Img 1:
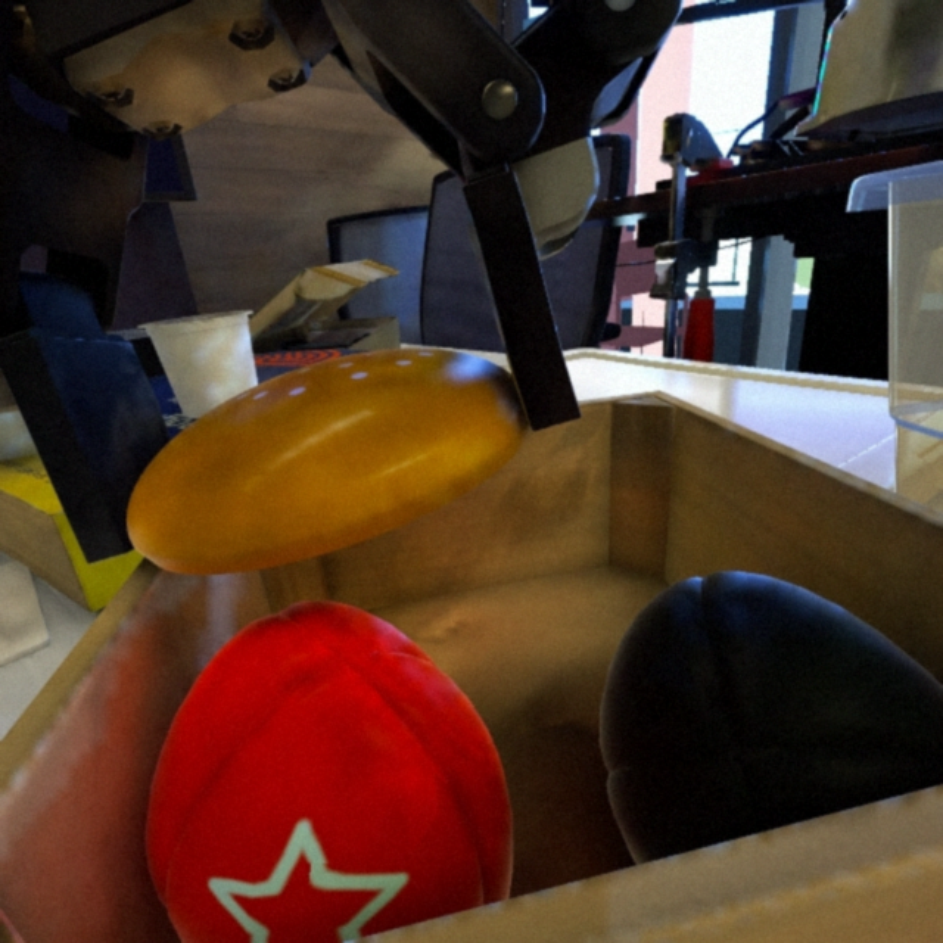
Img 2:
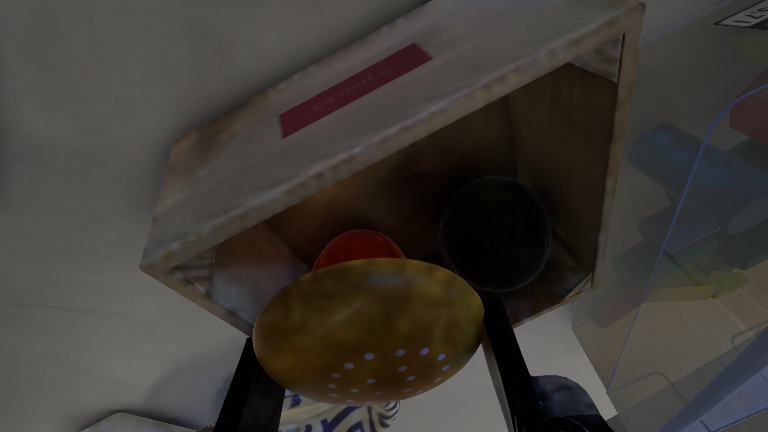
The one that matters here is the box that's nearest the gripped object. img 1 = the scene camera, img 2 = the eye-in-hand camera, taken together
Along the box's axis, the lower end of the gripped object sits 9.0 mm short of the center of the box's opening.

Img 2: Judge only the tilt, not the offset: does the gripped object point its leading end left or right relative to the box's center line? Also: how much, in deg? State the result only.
9.9° right
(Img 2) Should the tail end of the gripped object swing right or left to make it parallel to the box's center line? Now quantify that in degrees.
9.9° right
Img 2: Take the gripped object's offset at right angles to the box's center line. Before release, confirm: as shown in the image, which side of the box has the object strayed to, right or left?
Left
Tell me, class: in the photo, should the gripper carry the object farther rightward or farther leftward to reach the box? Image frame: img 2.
It should carry it farther rightward.
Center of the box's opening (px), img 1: [511, 512]
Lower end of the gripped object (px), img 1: [349, 470]
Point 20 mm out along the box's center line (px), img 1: [504, 408]
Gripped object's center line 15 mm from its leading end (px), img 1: [321, 395]
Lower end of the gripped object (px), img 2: [371, 325]
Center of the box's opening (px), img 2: [445, 280]
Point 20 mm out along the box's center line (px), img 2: [471, 328]
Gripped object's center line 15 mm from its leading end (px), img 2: [375, 371]
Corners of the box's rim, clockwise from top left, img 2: [165, 268], [622, 30], [593, 286], [363, 397]
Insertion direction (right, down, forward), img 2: [-0.28, -0.64, 0.71]
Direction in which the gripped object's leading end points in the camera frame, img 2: [-0.11, -0.68, 0.72]
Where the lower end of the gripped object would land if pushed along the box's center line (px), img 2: [364, 302]
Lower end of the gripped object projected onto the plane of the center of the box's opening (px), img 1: [357, 513]
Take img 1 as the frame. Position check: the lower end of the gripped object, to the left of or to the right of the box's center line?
Left
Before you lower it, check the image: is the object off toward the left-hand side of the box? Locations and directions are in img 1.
Yes
